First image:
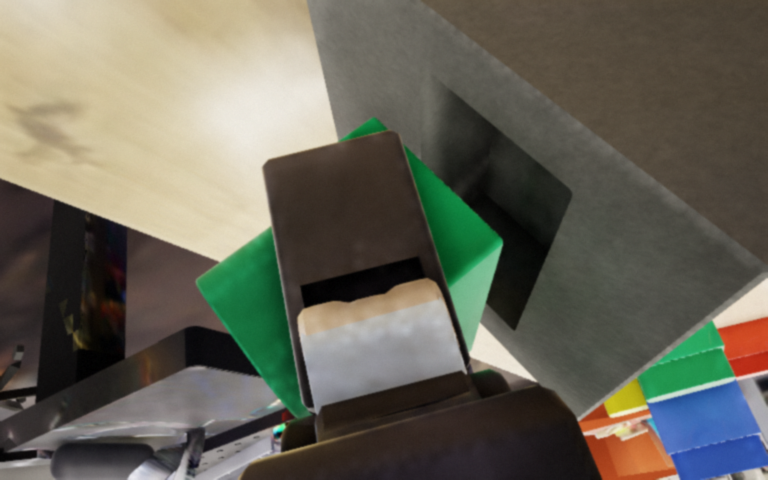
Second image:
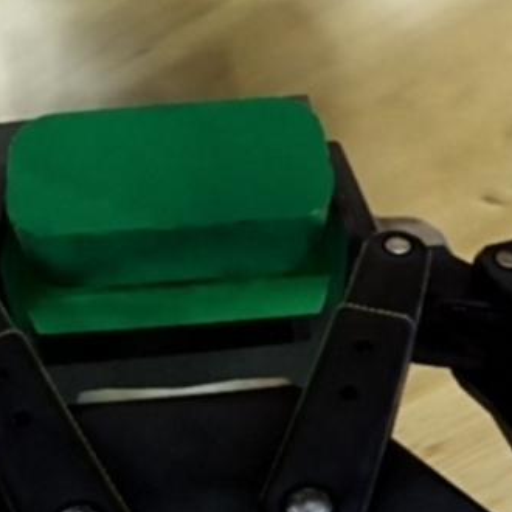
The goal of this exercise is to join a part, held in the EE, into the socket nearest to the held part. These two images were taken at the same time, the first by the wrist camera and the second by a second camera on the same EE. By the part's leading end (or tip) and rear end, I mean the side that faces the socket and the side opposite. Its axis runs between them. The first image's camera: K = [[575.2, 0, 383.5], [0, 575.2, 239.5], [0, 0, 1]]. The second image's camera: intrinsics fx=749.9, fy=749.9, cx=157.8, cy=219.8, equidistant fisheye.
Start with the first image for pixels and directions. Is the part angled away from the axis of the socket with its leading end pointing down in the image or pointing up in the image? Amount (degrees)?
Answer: Up, 0.1°
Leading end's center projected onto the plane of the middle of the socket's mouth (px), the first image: (478, 217)
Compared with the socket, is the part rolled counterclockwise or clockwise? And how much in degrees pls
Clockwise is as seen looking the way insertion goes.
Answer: Clockwise, 1.5°
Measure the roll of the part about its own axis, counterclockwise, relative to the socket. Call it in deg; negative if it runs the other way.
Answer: -1.5
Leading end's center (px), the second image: (174, 262)
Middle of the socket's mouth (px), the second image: (162, 286)
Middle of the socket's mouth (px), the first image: (475, 222)
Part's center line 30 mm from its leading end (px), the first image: (315, 347)
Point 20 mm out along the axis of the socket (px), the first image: (405, 278)
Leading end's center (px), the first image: (431, 254)
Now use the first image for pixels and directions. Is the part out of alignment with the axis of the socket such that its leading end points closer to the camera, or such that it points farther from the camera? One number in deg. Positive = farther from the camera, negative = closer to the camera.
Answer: -0.7
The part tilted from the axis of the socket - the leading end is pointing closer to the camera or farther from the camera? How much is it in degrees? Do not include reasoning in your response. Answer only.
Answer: Closer, 0.7°
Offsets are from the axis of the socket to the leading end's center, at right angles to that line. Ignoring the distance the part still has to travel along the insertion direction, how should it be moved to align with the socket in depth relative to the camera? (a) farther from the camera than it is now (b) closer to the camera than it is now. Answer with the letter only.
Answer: a
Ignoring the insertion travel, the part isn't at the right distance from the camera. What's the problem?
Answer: It's too close to the camera.
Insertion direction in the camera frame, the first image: [0.77, -0.59, 0.25]
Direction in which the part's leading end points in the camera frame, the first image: [0.77, -0.59, 0.23]
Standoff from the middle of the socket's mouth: 13.4 mm
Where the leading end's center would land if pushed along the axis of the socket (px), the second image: (175, 287)
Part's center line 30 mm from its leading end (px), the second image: (169, 189)
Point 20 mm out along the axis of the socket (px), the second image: (159, 246)
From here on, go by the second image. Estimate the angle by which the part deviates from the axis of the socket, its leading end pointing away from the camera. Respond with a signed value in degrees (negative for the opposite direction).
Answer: -0.1
